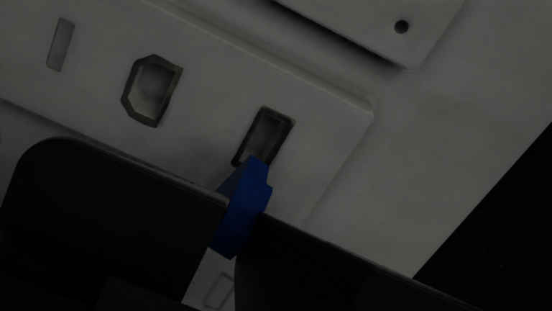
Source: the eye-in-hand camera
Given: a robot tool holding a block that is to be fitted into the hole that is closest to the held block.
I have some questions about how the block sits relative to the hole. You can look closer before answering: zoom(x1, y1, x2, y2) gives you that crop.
zoom(130, 110, 330, 310)
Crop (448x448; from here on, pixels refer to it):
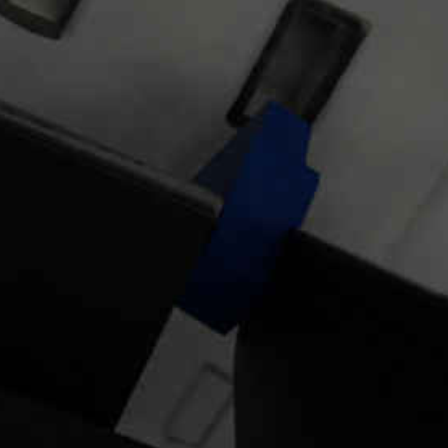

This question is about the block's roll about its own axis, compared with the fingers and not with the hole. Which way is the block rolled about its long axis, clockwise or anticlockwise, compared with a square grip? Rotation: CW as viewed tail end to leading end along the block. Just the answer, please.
Clockwise

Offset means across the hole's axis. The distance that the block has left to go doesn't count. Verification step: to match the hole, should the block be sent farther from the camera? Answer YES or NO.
NO

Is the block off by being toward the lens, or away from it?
Away from the lens, 7 mm.

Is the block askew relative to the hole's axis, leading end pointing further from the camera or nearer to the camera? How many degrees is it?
Nearer, 4.1°

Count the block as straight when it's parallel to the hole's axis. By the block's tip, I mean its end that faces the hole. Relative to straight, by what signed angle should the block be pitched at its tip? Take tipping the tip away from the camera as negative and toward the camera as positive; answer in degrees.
-4.1°

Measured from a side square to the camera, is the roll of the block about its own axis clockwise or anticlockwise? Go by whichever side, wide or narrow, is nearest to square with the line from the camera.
Clockwise

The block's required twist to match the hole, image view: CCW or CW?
CCW

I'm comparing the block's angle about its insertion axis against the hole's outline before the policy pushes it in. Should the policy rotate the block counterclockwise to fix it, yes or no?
Yes.

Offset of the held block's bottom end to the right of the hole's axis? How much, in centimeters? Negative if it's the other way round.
-0.4

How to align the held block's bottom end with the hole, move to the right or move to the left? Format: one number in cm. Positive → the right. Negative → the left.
+0.4
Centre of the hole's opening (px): (295, 74)
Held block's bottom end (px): (249, 154)
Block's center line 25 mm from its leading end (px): (216, 288)
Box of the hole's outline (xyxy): [241, 7, 352, 138]

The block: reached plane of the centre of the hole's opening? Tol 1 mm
No
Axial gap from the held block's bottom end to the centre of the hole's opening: 1.1 cm
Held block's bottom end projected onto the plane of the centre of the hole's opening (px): (259, 109)
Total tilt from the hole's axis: 4.3°
